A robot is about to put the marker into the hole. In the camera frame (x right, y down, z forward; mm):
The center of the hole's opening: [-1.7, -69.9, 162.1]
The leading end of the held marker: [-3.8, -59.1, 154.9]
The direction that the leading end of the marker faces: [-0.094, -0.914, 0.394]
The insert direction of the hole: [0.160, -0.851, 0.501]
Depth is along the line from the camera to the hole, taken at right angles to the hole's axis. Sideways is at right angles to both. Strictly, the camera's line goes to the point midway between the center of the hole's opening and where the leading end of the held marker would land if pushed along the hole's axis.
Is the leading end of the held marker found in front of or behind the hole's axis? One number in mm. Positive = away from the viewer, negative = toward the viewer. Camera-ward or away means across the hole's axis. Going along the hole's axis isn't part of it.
-0.7
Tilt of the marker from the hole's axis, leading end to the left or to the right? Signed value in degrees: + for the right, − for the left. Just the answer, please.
-16
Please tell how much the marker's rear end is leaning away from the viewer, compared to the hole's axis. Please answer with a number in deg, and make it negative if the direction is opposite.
4
